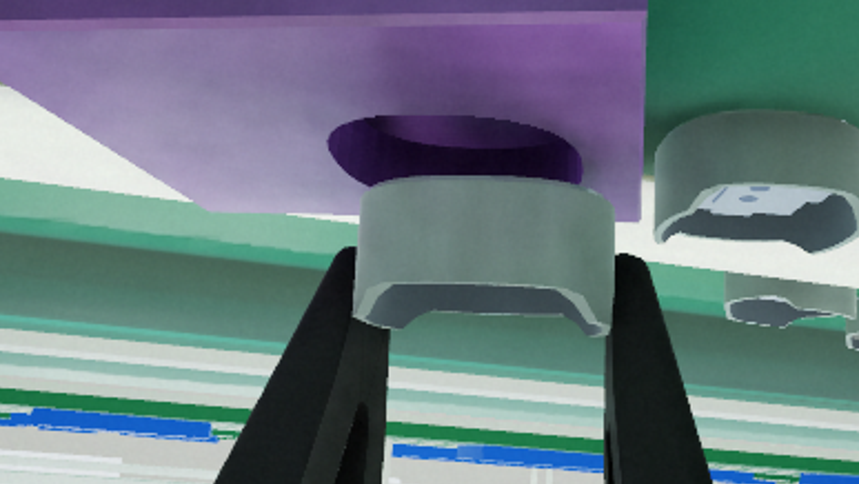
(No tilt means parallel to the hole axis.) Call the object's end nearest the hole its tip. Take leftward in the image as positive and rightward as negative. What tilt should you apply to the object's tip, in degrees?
-1.7°

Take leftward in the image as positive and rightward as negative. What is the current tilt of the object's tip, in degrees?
1.7°

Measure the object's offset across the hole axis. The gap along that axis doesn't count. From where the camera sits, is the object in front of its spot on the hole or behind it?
in front

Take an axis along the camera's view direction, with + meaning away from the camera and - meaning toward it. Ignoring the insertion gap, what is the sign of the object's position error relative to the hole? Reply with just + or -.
-

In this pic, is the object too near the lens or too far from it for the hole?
Too near

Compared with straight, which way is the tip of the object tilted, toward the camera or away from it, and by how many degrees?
Toward the camera, 3.5°

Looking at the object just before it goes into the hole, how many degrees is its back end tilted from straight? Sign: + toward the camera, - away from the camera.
-3.5°

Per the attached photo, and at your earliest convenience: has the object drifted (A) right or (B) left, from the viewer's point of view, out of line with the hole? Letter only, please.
A

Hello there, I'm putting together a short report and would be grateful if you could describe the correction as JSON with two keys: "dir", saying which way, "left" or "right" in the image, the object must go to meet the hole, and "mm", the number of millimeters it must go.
{"dir": "left", "mm": 3.6}
